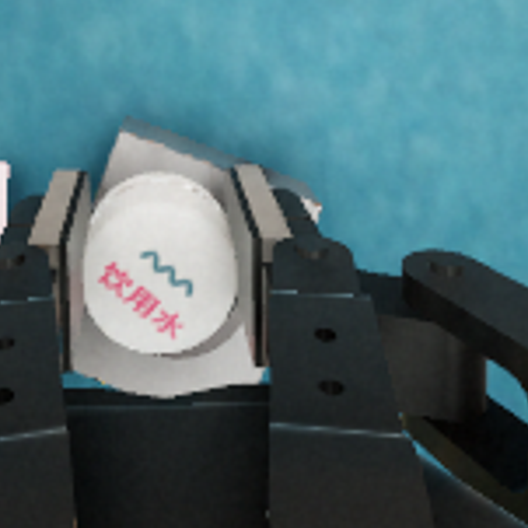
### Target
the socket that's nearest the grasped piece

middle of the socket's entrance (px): (178, 283)
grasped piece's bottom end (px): (158, 242)
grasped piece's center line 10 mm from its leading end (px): (159, 265)
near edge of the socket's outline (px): (178, 208)
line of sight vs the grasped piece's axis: 25°
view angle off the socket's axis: 20°
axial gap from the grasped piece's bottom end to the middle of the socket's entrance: 4.3 mm
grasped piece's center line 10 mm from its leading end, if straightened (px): (157, 258)
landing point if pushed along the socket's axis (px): (158, 236)
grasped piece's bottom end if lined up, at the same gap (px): (178, 290)
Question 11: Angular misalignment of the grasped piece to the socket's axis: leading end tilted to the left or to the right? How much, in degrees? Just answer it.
2° left
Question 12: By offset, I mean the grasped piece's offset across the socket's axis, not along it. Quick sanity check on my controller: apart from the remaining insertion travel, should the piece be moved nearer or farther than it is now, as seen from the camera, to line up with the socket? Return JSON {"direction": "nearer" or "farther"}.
{"direction": "farther"}
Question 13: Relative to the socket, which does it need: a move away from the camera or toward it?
away
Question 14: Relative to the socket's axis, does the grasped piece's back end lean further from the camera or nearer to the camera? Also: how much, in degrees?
8° further
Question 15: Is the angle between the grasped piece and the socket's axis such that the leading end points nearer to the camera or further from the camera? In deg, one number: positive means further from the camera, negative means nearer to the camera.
-8
